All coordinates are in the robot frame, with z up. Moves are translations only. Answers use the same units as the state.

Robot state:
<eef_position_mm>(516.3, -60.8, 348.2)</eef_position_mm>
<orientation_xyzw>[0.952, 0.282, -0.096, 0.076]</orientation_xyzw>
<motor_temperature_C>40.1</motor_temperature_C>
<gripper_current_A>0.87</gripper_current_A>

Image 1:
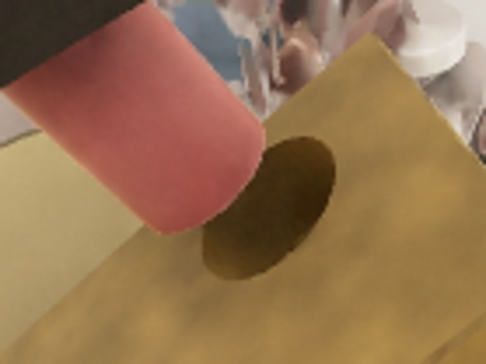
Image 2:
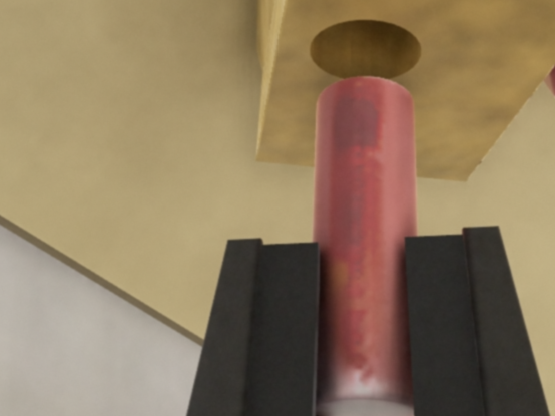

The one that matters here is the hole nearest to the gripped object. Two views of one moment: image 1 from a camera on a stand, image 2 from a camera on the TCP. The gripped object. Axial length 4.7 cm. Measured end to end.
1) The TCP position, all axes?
(516.3, -60.8, 348.2)
